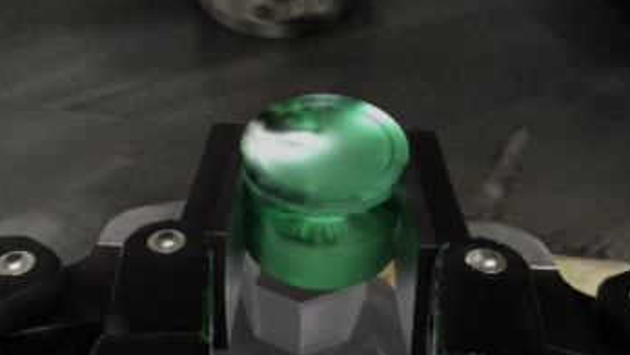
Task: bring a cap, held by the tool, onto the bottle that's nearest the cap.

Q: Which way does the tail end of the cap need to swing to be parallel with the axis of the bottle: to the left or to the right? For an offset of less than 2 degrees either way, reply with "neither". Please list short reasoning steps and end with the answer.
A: Leading end at (320, 224)
10 mm back along its center line: (321, 185)
If it were straight, that would be at (320, 190)
The difference has a component of 0.8 px to the right
At about 5.55 px/mm, that's 0.8 / 5.55 = 0.1 mm
Its tail end leans asin(0.1 / 10) = 1° that way, so its leading end points to the left
So: neither

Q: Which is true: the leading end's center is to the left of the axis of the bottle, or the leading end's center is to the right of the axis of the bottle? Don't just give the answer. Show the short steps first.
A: Leading end at (320, 224), bottle at (301, 250)
Gap along the axis ≈ 4.9 mm
Pushed straight on, it lands at (320, 240)
Its miss has a component of 18.6 px to the right
Scale that way ≈ 5.23 px/mm
Offset = 18.6 / 5.23 = 3.6 mm
So: Right

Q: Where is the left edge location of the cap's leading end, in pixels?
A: (239, 222)

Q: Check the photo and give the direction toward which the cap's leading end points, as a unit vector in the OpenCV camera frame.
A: [0.02, 0.84, 0.54]

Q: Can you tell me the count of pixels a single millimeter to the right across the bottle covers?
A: 5.3

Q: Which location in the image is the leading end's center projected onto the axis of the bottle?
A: (301, 234)
